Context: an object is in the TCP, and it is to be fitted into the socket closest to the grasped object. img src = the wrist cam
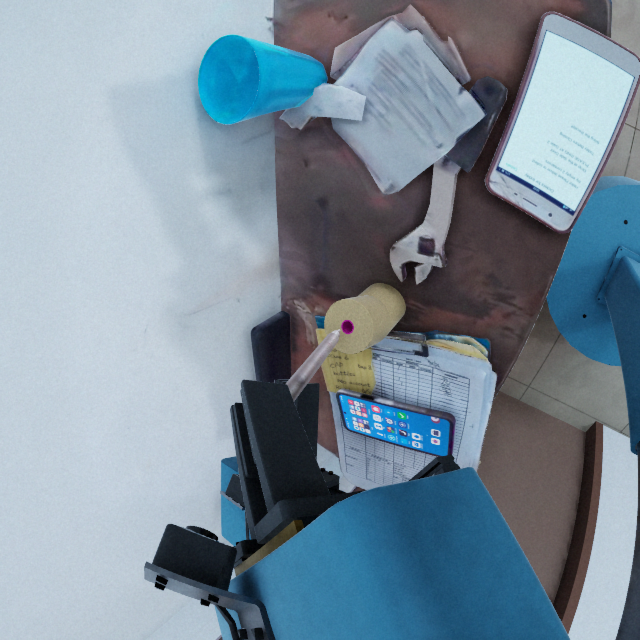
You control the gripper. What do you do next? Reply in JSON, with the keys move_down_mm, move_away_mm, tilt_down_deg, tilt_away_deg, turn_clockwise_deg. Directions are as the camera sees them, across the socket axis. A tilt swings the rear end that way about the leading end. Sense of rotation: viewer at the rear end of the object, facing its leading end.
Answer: {"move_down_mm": 0.0, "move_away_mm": 1.8, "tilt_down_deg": -13, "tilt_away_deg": 11, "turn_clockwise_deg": 0}
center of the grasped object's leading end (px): [339, 329]
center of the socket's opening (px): [347, 327]
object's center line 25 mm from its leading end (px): [331, 340]
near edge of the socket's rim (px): [352, 325]
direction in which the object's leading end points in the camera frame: [0.32, -0.30, 0.90]
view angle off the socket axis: 30.5 degrees
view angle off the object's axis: 24.8 degrees
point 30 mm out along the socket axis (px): [329, 333]
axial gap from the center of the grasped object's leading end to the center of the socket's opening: 16.7 mm
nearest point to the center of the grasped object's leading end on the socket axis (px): [337, 330]
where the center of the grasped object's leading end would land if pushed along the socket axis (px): [349, 326]
